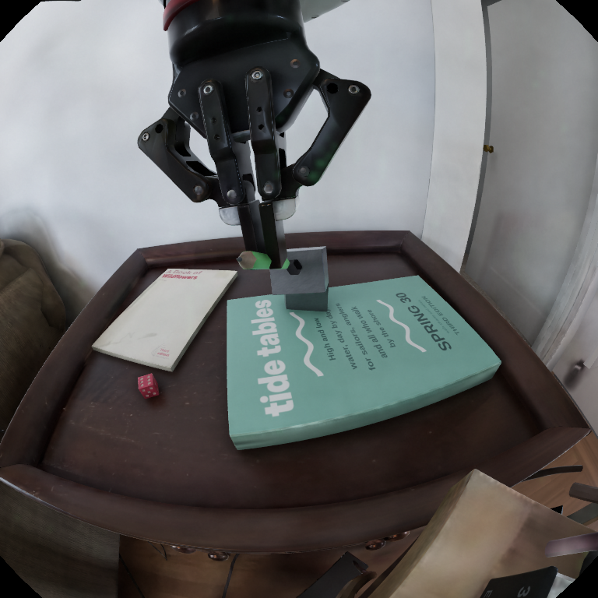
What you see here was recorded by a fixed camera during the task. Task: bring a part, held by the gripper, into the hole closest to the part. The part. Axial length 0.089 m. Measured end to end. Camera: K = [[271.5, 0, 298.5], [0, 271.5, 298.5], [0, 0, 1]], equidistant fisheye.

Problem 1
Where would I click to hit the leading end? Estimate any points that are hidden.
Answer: (284, 263)
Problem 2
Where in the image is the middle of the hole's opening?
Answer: (294, 267)
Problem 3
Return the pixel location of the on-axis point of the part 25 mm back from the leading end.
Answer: (275, 262)
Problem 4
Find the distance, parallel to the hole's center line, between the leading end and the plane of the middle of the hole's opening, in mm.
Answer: Hard to tell from nearly end-on: probably 0 to 21 mm. A side view would help.
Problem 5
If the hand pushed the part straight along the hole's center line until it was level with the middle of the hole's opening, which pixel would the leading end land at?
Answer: (285, 262)
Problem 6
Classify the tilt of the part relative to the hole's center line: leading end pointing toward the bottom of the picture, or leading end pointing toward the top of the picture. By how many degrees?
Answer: 7° down
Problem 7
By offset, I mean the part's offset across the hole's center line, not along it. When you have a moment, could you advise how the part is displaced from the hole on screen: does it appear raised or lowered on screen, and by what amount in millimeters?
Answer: Raised, 3 mm
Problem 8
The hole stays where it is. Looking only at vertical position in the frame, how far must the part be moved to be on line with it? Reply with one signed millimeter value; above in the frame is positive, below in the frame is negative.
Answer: -3 mm
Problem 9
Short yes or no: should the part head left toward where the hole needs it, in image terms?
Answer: No
